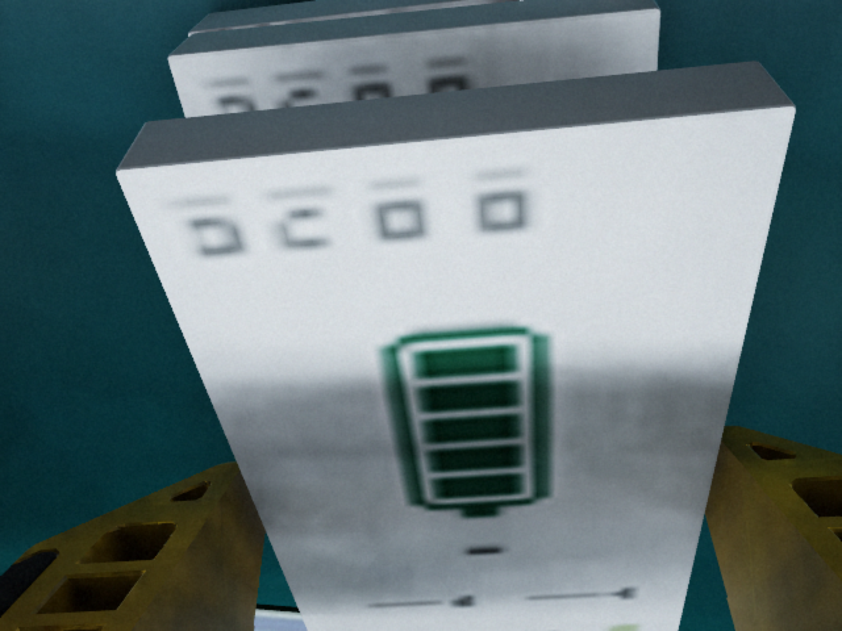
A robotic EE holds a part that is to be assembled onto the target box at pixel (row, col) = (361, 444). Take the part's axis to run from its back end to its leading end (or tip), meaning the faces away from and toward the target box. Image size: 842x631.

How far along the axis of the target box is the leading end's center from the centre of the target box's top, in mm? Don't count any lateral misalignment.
20.7 mm
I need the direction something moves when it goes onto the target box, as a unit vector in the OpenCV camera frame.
[0.07, -0.58, 0.81]
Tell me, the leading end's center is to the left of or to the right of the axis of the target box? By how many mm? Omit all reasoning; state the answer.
6.6 mm right
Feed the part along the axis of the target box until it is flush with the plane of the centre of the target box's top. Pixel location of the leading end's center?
(476, 360)
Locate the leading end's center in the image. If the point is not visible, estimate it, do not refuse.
(474, 432)
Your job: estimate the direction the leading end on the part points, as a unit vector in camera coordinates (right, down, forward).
[0.01, -0.65, 0.76]
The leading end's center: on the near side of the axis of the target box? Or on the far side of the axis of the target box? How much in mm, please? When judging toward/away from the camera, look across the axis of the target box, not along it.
0.7 mm to the near side
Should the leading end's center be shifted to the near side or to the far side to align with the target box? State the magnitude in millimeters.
0.7 mm to the far side
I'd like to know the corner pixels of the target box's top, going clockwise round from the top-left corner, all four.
(161, 53), (664, 4), (627, 561), (318, 564)
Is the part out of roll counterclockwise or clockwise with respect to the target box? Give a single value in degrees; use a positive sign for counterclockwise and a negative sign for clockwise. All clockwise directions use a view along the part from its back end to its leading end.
-1
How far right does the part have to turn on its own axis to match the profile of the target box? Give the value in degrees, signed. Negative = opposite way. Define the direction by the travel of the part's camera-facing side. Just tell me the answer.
-1
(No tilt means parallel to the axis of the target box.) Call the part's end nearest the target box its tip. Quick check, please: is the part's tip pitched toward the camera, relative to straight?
Yes
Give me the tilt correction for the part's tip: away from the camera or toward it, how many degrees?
Away from the camera, 5°
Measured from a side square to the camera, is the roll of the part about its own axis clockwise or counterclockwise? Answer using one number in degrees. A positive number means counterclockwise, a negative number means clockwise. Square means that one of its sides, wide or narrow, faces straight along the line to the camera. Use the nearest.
1
